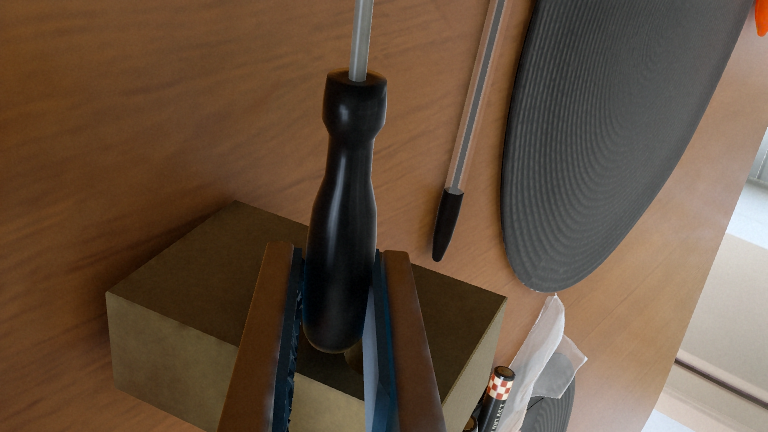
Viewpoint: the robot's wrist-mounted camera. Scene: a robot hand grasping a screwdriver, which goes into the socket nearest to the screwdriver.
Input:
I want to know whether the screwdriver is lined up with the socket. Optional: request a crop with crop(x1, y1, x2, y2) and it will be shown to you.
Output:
crop(190, 122, 500, 432)
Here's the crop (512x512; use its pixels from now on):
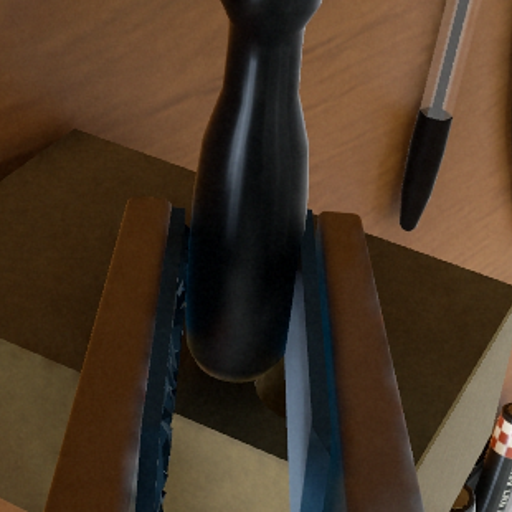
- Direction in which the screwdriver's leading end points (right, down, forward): [-0.11, 0.86, 0.50]
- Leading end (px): [235, 361]

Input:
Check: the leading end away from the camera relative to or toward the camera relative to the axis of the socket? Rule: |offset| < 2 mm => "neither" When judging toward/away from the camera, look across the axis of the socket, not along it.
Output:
neither

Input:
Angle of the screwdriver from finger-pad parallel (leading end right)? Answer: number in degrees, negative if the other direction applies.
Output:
+1
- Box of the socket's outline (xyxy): [255, 349, 366, 424]

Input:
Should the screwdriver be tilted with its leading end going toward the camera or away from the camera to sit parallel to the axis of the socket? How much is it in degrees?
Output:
1 degree away
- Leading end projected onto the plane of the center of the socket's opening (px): [233, 376]
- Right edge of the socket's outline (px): [367, 392]
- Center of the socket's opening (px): [311, 385]
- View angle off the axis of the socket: 49 degrees
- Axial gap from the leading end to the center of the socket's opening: 2.8 mm
